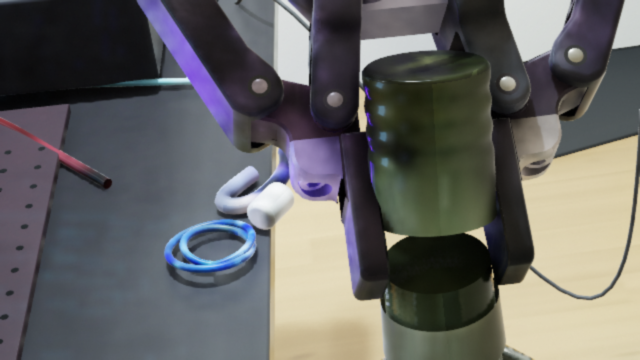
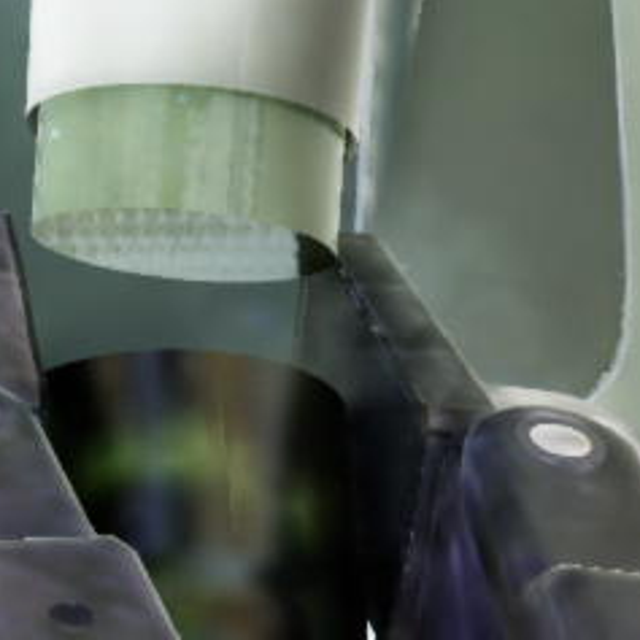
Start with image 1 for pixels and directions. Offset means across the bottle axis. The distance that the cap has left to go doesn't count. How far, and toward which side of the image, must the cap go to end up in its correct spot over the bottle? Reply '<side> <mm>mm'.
left 0.7mm
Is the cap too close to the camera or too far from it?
Too close
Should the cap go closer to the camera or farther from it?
Farther
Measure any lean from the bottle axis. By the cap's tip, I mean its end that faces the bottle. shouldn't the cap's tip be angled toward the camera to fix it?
no
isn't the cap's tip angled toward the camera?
yes
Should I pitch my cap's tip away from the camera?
Yes.
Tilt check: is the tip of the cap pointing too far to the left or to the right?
left
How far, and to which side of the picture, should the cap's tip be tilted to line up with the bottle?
2.2° to the right
